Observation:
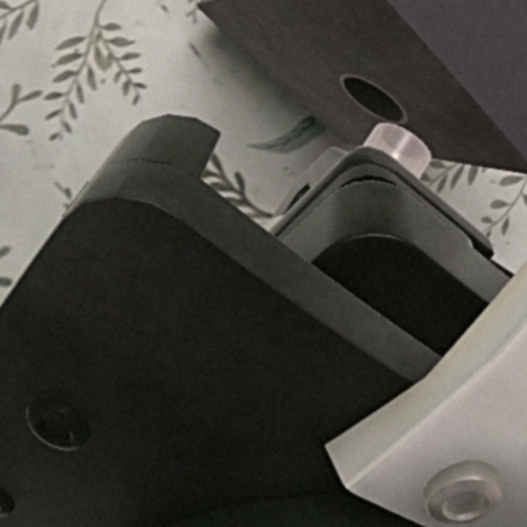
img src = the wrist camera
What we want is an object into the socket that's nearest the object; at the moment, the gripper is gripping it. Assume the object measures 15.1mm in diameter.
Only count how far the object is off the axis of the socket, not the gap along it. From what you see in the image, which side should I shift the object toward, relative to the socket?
The left

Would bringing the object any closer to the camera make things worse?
No

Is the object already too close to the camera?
No

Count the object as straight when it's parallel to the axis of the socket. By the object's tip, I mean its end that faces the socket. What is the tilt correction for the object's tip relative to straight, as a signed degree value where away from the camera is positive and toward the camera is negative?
-6°
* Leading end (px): (403, 143)
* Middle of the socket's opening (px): (373, 99)
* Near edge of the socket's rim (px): (379, 88)
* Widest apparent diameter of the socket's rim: 71 px
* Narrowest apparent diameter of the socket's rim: 24 px
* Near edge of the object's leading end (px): (411, 132)
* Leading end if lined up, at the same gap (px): (366, 110)
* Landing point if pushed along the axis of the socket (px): (409, 133)
